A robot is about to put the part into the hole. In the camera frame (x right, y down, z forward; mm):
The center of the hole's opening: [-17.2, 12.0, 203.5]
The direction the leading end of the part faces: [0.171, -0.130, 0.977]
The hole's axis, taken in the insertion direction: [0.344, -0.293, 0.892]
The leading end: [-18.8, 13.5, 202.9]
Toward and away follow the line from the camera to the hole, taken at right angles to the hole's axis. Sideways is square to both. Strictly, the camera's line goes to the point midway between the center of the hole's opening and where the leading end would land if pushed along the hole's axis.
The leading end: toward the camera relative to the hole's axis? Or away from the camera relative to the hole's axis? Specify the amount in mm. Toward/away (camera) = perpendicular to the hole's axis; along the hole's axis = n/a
1.7 mm away
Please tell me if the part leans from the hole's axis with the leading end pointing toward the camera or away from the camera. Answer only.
Away
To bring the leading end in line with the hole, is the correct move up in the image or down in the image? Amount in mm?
0.1 mm up
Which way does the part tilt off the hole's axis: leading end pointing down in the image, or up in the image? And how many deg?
1 degree down
